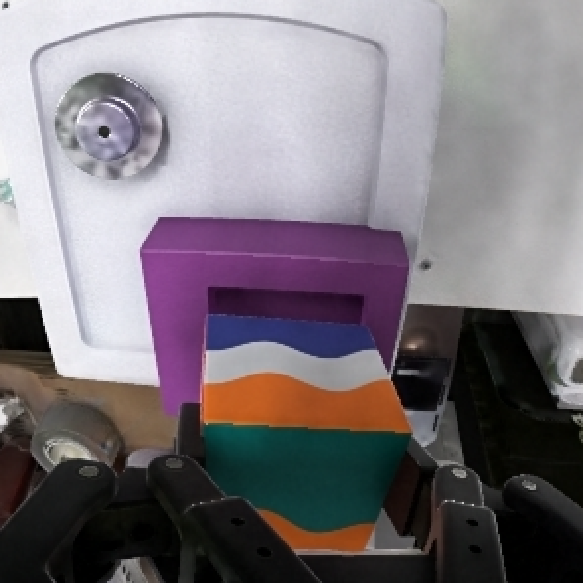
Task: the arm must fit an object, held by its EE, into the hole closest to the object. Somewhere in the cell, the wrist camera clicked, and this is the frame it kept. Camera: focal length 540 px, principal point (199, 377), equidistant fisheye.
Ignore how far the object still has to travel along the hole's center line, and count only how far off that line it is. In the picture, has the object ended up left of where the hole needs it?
Yes
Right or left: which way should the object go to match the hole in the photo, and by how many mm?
Right, 1.3 mm
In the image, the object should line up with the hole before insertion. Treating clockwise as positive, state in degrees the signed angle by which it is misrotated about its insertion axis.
+6.4°
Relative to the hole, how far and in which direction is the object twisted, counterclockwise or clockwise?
It's twisted 6.4° clockwise.
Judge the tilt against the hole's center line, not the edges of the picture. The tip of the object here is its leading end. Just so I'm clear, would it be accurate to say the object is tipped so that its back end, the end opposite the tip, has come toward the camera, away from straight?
Yes
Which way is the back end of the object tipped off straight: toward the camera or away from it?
The back end is tipped toward the camera.
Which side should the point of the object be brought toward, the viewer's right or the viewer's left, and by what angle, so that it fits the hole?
The viewer's right, 9.5°
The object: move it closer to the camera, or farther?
Farther
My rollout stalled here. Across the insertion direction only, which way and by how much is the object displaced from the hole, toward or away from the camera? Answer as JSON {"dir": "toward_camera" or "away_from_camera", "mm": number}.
{"dir": "toward_camera", "mm": 7.0}
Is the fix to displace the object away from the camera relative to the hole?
Yes
